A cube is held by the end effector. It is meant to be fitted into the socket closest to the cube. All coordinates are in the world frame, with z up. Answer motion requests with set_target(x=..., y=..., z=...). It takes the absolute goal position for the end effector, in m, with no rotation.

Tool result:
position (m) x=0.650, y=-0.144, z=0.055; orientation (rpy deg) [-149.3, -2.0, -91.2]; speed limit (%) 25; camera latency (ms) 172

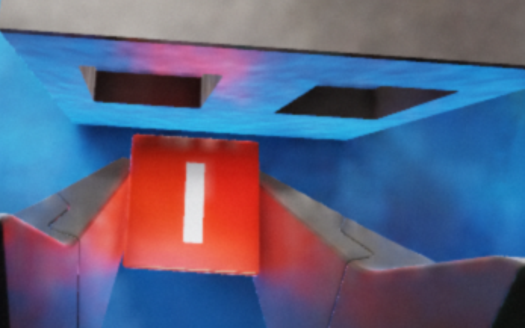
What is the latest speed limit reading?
25%

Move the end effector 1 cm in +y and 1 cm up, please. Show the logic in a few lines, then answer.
Now at x=0.650, y=-0.144, z=0.055
Move by x=0.000, y=0.010, z=0.010
x: 0.650 + 0.000 = 0.650
y: -0.144 + 0.010 = -0.134
z: 0.055 + 0.010 = 0.065
=> set_target(x=0.650, y=-0.134, z=0.065)
